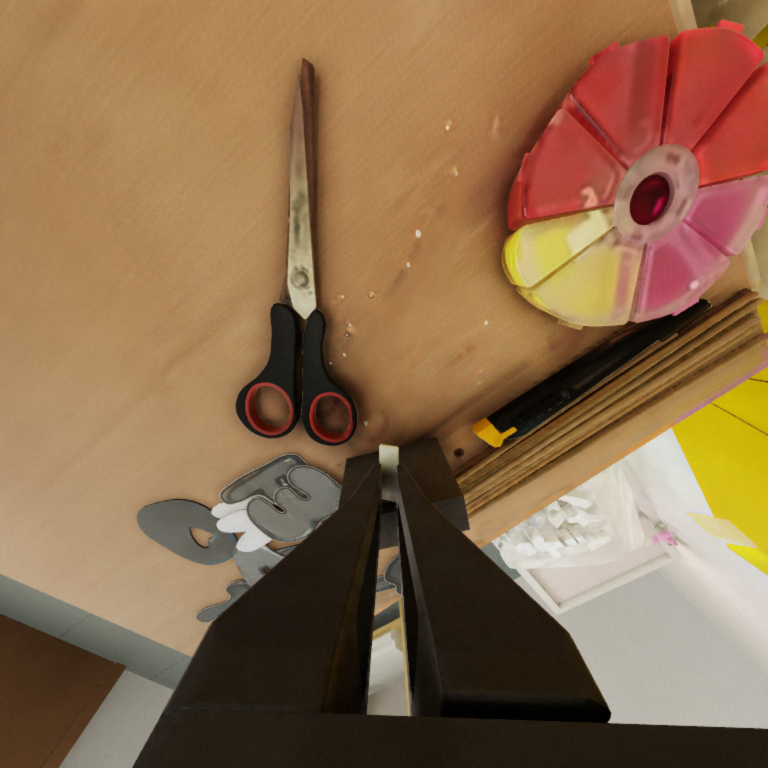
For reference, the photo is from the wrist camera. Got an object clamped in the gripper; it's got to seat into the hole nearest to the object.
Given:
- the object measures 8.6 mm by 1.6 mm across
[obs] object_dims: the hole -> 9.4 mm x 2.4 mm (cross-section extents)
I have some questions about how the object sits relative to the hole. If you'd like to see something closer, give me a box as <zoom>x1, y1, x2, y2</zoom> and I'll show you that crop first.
<zoom>330, 440, 430, 540</zoom>
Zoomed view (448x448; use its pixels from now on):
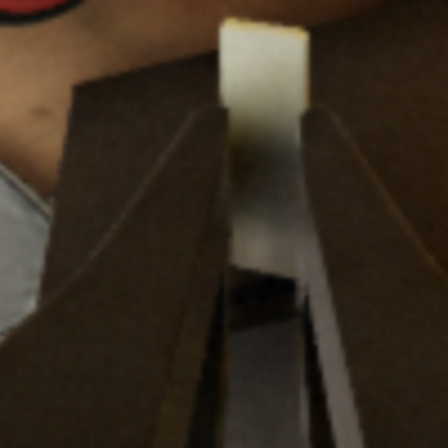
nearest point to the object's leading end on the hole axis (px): (258, 270)
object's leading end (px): (265, 267)
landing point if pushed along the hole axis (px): (271, 286)

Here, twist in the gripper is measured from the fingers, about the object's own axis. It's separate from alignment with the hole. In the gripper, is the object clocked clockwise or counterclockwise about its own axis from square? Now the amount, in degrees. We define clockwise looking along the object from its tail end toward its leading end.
clockwise, 16°
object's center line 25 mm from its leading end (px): (262, 69)

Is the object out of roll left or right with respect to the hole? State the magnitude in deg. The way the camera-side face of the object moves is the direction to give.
left, 20°

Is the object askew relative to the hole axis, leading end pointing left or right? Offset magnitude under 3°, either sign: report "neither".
left

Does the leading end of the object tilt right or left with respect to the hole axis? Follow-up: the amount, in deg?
left, 13°
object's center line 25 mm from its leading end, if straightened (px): (202, 73)
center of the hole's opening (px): (264, 288)

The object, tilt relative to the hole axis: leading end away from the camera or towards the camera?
away

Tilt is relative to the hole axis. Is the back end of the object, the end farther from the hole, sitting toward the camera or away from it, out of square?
Toward the camera
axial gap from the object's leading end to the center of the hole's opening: 2.6 mm
